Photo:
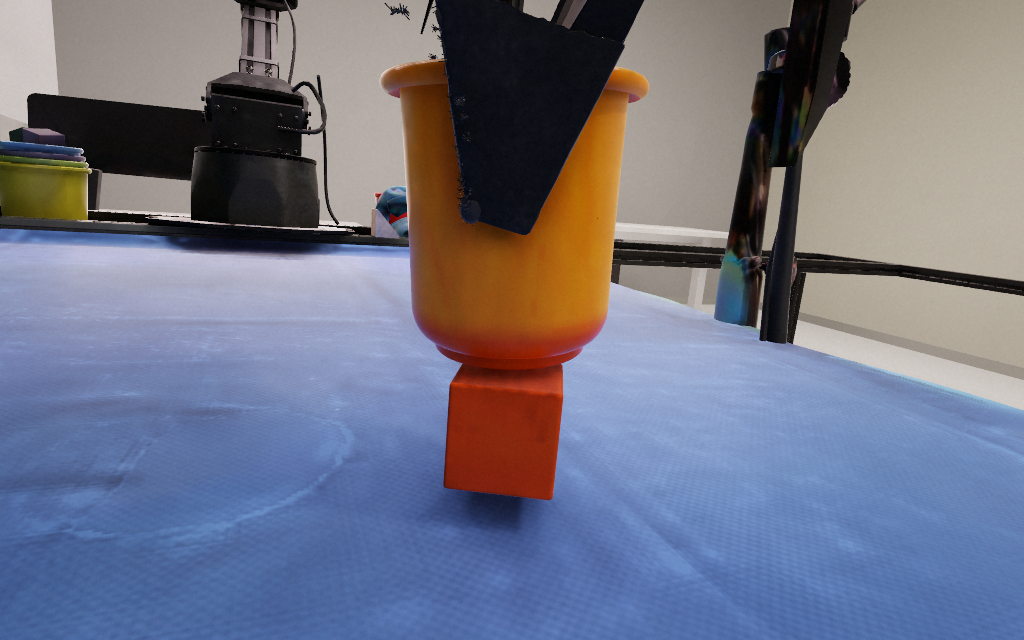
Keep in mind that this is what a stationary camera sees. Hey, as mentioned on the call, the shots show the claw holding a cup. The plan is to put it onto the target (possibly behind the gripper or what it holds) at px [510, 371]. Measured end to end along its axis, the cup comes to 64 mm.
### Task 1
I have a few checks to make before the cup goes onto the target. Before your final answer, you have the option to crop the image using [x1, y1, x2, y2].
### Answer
[410, 240, 630, 460]
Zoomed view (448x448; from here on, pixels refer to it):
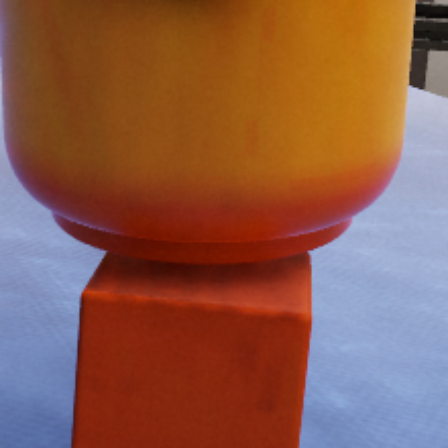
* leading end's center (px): (202, 211)
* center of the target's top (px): (205, 268)
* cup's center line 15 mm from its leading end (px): (204, 96)
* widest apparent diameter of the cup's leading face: 300 px
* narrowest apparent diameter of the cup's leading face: 97 px
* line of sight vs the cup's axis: 71°
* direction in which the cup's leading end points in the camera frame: [-0.02, 0.96, 0.28]
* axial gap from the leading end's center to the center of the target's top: 3.0 mm
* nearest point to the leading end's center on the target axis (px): (207, 242)
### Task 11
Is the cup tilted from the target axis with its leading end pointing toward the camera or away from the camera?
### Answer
away
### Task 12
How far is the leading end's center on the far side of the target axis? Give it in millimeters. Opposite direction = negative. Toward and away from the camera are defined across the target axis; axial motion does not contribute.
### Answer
14.6
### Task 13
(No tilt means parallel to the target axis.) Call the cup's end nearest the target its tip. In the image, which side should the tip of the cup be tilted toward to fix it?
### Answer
Left
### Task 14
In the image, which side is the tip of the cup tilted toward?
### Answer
Right
